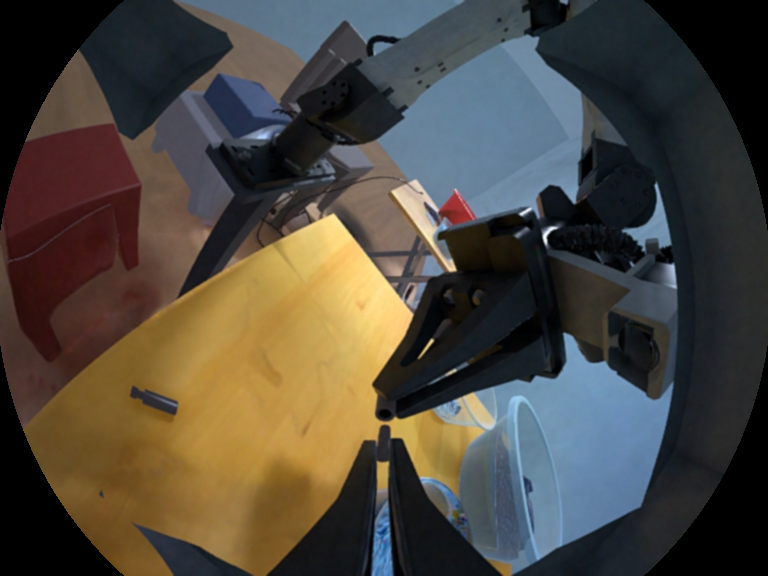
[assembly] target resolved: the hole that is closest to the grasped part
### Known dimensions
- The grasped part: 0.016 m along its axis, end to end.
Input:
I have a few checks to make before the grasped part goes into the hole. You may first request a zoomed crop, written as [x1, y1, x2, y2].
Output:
[340, 370, 440, 470]
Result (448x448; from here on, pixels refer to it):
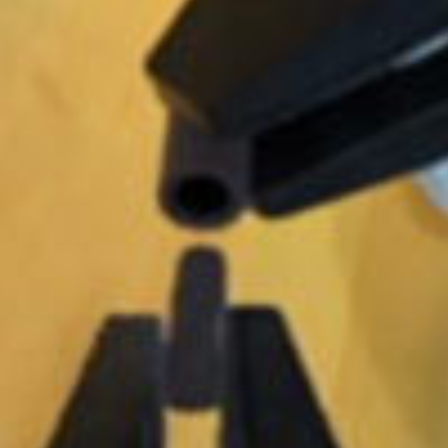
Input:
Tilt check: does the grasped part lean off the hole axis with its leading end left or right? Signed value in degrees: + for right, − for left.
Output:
1
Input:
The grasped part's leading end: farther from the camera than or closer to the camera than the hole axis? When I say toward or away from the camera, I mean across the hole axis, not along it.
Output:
Farther
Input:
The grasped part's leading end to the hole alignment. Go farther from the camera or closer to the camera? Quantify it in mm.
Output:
Closer, 4 mm
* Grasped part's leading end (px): (202, 260)
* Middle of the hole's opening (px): (201, 200)
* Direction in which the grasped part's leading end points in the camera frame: [0.07, -0.26, 0.96]
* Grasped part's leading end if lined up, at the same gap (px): (199, 227)
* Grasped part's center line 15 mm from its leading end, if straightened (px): (192, 382)
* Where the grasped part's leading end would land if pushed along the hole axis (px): (204, 233)
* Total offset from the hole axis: 4 mm
